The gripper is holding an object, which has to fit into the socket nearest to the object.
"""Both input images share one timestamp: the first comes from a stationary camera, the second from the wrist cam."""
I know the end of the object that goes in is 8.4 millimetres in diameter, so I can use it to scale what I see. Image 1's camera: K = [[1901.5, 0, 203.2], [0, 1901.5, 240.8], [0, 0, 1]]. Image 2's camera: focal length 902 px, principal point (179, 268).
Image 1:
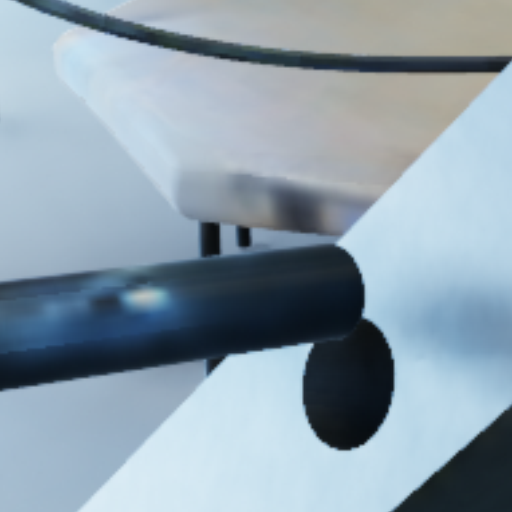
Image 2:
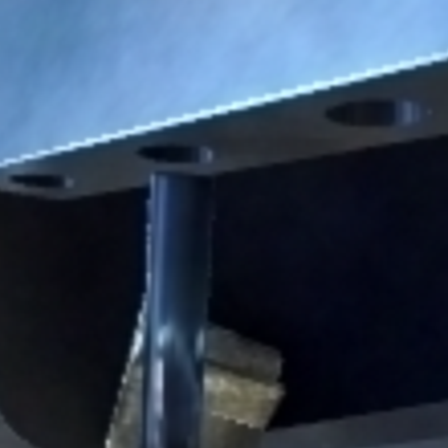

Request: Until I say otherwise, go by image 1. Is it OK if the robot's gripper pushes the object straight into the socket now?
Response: Not yet. Swing the object's tail end 13 degrees up in the image, pivoting on its leading end. Move the object 0.0078 m down in the image and 0.0015 m away from the camera. Then guide it straight in.
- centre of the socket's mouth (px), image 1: (347, 382)
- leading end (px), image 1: (335, 290)
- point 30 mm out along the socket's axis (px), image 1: (69, 345)
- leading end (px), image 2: (182, 173)
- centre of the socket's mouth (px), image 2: (178, 154)
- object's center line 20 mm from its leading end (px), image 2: (175, 321)
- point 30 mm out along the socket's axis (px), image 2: (169, 367)
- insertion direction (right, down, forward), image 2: [0.04, -0.99, 0.09]
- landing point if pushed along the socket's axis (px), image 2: (184, 141)
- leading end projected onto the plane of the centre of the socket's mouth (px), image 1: (372, 296)

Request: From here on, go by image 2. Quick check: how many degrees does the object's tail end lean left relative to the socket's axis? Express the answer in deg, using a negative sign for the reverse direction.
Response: 0
